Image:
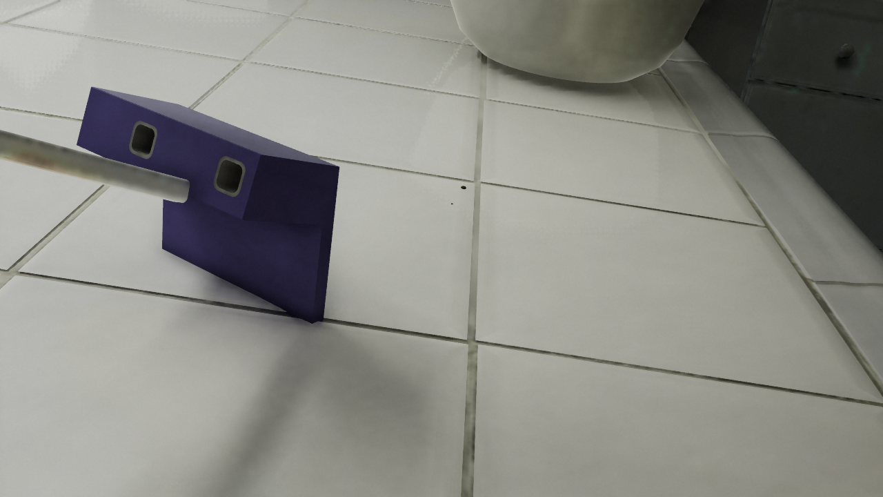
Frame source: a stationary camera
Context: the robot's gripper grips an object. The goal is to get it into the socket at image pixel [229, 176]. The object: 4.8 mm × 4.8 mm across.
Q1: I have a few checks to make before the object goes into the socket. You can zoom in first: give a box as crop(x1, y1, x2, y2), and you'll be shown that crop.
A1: crop(60, 80, 280, 300)
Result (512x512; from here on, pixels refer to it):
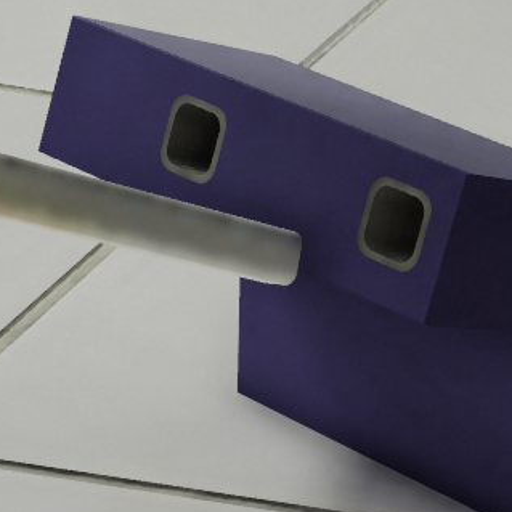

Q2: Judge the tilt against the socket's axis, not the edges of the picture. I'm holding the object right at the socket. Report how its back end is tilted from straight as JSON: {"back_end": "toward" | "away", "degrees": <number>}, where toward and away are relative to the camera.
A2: {"back_end": "toward", "degrees": 2}

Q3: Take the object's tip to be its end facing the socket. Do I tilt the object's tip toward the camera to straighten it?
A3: Yes.
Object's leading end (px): (278, 257)

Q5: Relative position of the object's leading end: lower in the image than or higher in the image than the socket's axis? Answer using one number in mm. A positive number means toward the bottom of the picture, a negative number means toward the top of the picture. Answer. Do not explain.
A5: +3.9
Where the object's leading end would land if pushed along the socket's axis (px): (300, 259)

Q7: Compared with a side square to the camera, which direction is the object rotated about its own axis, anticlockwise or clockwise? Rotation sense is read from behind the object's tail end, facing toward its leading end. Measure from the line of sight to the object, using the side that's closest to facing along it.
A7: Anticlockwise

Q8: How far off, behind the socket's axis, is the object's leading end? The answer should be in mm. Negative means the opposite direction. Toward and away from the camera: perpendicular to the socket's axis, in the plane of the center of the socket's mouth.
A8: +10.5

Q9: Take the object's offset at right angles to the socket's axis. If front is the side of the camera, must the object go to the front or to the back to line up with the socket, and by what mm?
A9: To the front, 10.5 mm.
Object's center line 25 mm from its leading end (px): (56, 200)

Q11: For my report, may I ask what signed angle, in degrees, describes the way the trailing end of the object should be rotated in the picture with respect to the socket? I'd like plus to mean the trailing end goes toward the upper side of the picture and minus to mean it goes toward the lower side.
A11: -7°

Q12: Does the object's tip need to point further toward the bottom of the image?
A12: No
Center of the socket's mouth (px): (393, 224)

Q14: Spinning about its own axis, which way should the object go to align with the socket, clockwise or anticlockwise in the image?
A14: It should go clockwise.

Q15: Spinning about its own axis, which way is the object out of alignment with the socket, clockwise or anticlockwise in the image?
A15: It's out anticlockwise.
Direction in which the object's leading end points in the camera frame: [0.44, 0.12, 0.89]
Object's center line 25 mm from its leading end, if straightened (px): (45, 236)
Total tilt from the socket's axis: 7°
